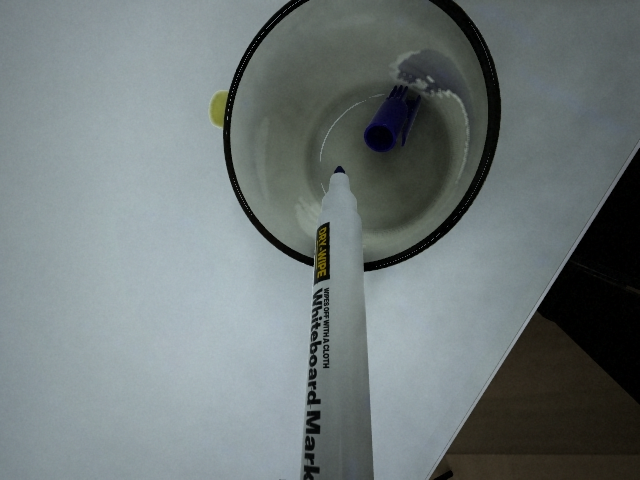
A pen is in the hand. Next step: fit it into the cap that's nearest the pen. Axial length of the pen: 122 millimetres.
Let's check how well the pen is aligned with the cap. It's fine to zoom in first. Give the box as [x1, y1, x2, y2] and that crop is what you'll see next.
[230, 20, 440, 230]
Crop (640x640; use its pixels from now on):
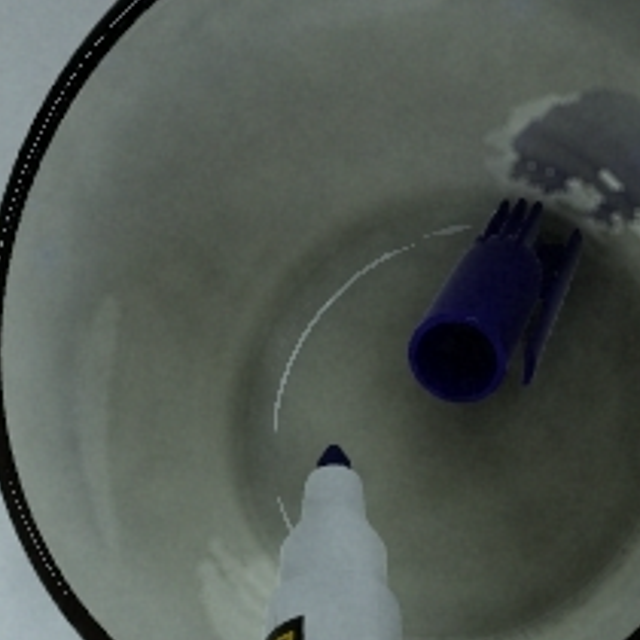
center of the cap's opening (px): (455, 360)
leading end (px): (333, 448)
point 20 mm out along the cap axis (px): (414, 438)
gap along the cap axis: 34.6 mm
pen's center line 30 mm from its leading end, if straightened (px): (234, 612)
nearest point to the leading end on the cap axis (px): (379, 504)
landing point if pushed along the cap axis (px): (418, 307)

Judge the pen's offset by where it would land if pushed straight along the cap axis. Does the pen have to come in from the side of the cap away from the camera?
No

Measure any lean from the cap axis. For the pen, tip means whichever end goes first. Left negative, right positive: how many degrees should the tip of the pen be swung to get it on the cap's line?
20°

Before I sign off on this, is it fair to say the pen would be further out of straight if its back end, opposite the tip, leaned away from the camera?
No

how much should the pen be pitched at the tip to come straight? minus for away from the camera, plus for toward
+8°
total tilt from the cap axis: 21°
